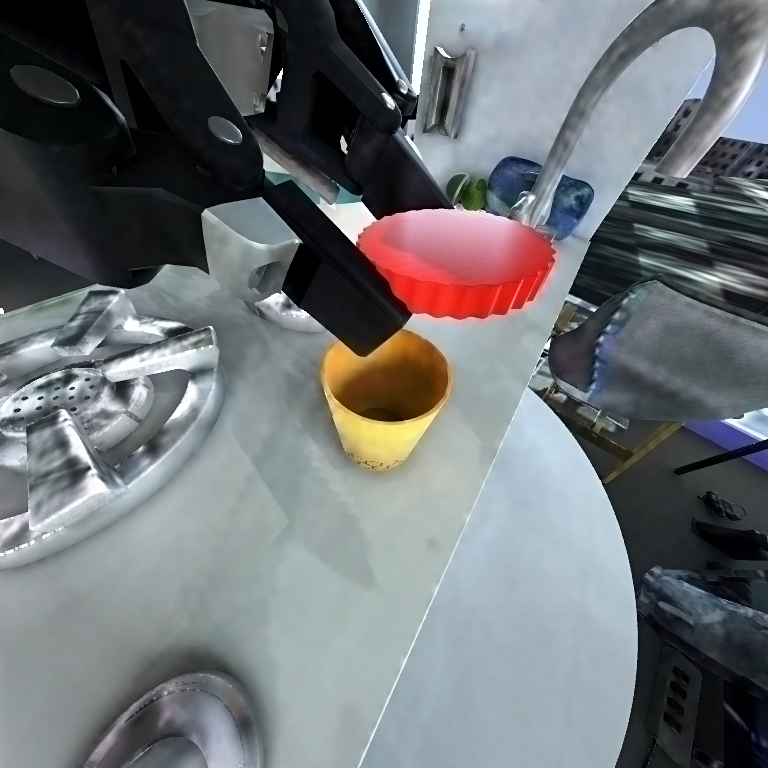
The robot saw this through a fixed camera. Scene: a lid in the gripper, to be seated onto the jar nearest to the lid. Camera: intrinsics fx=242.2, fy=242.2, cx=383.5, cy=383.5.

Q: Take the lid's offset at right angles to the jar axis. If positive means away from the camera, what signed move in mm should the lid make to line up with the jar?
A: -15.5 mm

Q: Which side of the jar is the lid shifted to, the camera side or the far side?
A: The far side, 15.5 mm.

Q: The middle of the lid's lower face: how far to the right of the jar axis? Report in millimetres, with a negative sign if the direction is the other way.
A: 11.5

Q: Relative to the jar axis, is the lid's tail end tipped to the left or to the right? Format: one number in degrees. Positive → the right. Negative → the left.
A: -5

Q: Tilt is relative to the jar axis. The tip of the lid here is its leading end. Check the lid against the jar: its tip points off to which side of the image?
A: Right

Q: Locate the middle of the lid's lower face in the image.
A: (446,267)

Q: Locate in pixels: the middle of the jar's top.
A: (387,367)

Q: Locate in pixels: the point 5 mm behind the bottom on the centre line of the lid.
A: (449,249)

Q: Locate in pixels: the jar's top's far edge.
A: (398,326)

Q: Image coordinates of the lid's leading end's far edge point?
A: (449,234)

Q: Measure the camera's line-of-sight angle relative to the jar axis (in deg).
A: 42°

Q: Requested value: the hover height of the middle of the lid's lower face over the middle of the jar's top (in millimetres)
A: 29.3 mm

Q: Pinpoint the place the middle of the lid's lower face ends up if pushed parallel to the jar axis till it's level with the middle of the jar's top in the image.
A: (424,343)

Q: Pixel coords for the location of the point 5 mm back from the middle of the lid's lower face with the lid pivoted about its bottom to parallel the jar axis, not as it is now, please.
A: (451,249)
